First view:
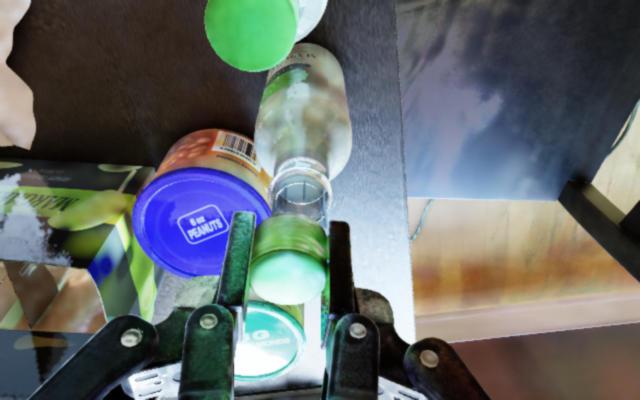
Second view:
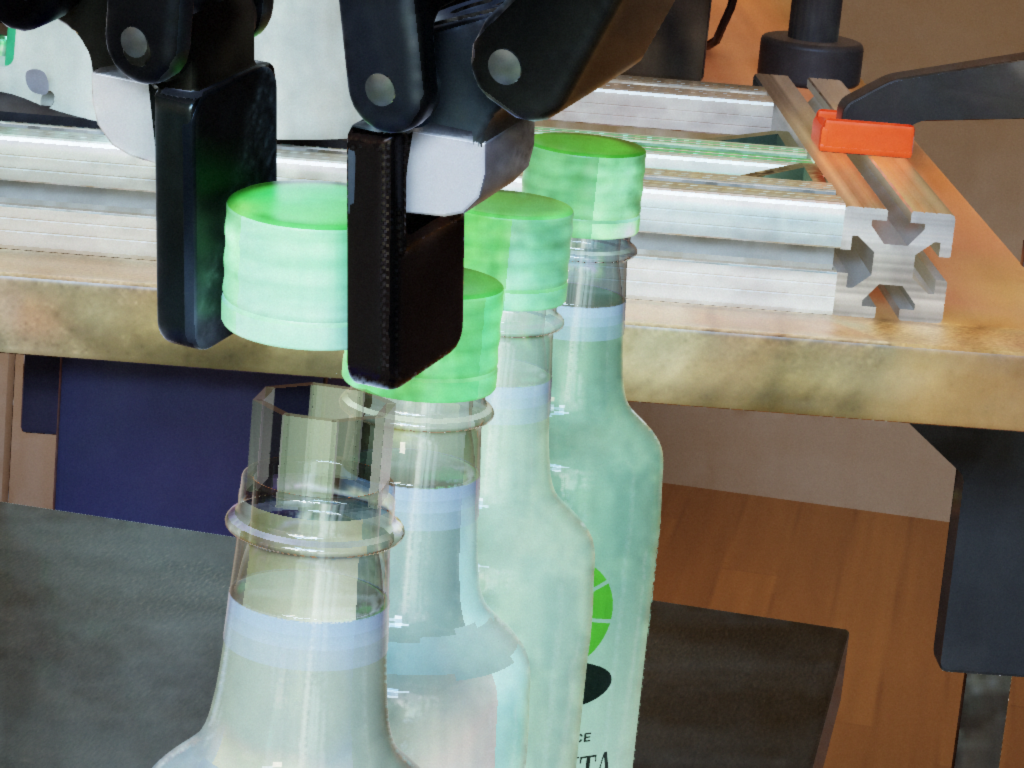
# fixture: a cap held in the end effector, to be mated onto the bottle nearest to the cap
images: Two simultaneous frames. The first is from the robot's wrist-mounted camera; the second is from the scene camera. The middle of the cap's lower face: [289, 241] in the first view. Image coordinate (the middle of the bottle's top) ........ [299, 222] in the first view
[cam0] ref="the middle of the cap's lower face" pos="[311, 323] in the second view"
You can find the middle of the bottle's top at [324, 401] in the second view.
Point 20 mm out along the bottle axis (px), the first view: [297, 258]
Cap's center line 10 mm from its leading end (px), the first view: [288, 261]
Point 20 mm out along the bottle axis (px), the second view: [335, 265]
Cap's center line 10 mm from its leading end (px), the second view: [314, 255]
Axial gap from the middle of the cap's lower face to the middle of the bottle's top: 11.0 mm
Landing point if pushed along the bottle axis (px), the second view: [306, 397]
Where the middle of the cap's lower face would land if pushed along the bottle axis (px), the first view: [291, 222]

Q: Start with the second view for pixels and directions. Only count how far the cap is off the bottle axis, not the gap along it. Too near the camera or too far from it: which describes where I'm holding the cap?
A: Too far from it.

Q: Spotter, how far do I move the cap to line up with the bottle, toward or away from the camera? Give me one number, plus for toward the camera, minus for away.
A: +1.3 mm

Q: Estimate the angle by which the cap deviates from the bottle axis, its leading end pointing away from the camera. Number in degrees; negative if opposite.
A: 4

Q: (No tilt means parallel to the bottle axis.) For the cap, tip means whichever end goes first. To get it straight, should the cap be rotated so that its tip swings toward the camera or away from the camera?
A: Toward the camera

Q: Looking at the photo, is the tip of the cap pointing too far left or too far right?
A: It's pointing too far right.

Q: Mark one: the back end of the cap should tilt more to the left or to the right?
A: right

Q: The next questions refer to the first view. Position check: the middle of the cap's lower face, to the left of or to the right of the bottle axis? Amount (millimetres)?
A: Left, 3.0 mm

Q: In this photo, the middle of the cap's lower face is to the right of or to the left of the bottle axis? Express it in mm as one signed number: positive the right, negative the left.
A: -3.0
